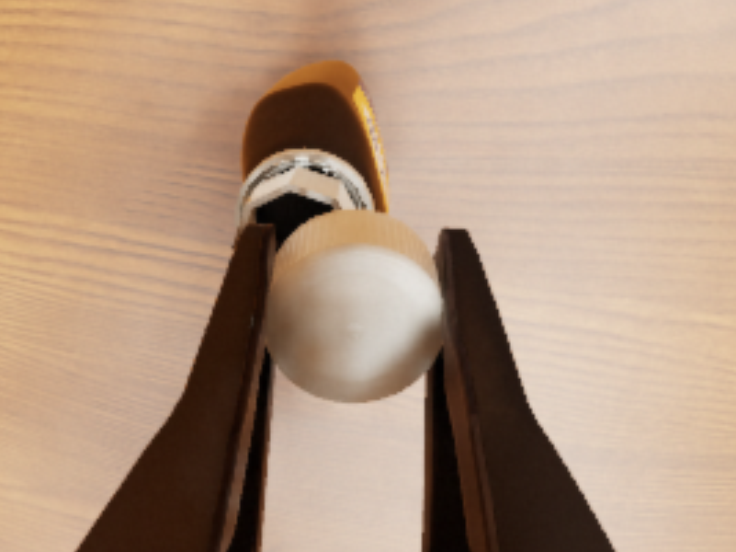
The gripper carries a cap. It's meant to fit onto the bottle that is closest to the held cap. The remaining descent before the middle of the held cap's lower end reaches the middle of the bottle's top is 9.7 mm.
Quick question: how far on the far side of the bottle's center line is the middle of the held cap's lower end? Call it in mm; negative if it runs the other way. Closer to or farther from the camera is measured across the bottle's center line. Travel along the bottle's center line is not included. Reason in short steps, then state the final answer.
Leading end at x=353, y=287, bottle at x=294, y=245
Gap along the axis ≈ 9.7 mm
Pushed straight on, it lands at x=356, y=266
Its miss has a component of 6.3 px farther from the camera
Scale that way ≈ 4.83 px/mm
Offset = 6.3 / 4.83 = 1.3 mm
So: 1.3

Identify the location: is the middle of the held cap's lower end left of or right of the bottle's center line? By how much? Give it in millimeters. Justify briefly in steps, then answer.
Leading end at x=353, y=287, bottle at x=294, y=245
Gap along the axis ≈ 9.7 mm
Pushed straight on, it lands at x=356, y=266
Its miss has a component of 64.5 px right
Scale that way ≈ 5.25 px/mm
Offset = 64.5 / 5.25 = 12.3 mm
So: right, 12.3 mm

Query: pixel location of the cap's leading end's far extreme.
x=335, y=357

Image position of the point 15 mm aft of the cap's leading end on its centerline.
x=354, y=329

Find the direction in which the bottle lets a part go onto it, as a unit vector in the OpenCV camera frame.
[0.16, -0.31, 0.94]

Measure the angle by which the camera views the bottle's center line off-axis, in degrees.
23 degrees

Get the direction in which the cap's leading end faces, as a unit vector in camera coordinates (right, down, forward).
[0.10, -0.32, 0.94]

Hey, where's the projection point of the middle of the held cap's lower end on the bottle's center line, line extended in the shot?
x=287, y=265

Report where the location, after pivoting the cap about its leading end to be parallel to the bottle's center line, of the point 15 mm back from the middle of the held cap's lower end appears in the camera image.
x=348, y=329
